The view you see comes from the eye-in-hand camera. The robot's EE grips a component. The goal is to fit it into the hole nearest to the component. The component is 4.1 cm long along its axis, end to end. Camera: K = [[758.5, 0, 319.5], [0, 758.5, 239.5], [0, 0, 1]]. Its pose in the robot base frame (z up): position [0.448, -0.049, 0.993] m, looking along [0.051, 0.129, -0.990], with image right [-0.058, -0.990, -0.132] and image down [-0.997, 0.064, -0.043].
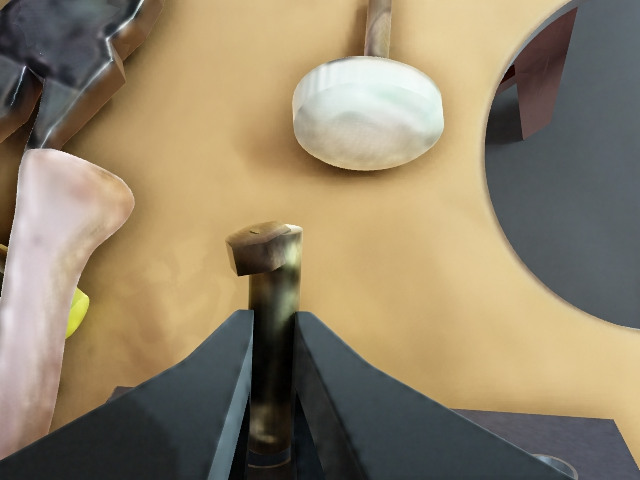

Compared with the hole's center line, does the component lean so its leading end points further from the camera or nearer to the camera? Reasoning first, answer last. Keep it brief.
If it were straight, the component would be seen about 55° from end-on
It's seen about 59° from end-on
Its rear end leans 59 - 55 = 4° further from the camera, so its leading end points nearer to the camera
So: Nearer

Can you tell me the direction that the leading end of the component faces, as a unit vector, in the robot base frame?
[-0.94, 0.13, -0.30]

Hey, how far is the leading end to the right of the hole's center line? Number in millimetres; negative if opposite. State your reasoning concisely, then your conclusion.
Leading end at (267, 446), hole at (263, 451)
Gap along the axis ≈ 1.0 mm
Pushed straight in, it lands at (267, 451)
Its miss has a component of 3.8 px to the right
Scale that way ≈ 5.62 px/mm
Offset = 3.8 / 5.62 = 0.7 mm
So: 0.7

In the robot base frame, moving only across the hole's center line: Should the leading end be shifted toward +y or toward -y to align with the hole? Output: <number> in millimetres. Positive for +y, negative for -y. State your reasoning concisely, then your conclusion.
Move to the right ≈ -0.7 mm, along [-0.06, -0.98, -0.20]
Move further from the camera ≈ 0.0 mm, along [0.40, 0.16, -0.90]
y: -0.7 × -0.98 + 0.0 × 0.16 = 0.7 mm
So: 0.7

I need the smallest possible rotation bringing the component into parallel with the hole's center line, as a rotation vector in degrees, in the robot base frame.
[-1, -5, 0]

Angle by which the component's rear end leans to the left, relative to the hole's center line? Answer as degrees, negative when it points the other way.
-1

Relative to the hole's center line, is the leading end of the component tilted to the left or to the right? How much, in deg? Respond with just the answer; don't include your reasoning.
1 degree left

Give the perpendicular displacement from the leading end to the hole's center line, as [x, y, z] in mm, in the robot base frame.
[0.1, 0.7, 0.1]

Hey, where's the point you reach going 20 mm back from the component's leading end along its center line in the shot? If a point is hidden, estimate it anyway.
(269, 342)

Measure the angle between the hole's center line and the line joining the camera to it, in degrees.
54

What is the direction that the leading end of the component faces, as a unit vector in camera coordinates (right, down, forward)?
[-0.04, 0.96, 0.27]

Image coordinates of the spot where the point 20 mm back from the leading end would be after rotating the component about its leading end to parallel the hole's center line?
(268, 346)

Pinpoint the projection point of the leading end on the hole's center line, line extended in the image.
(263, 446)
